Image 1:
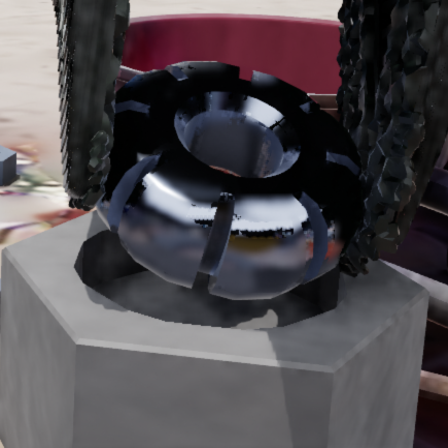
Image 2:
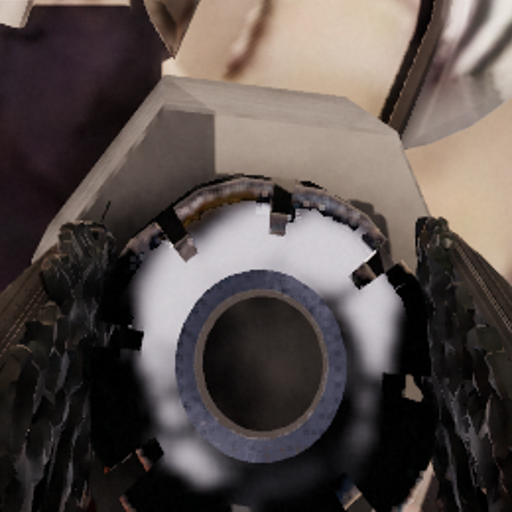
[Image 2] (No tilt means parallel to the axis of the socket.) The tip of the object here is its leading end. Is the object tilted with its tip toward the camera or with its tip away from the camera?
It's tilted 26° with its tip away from the camera.
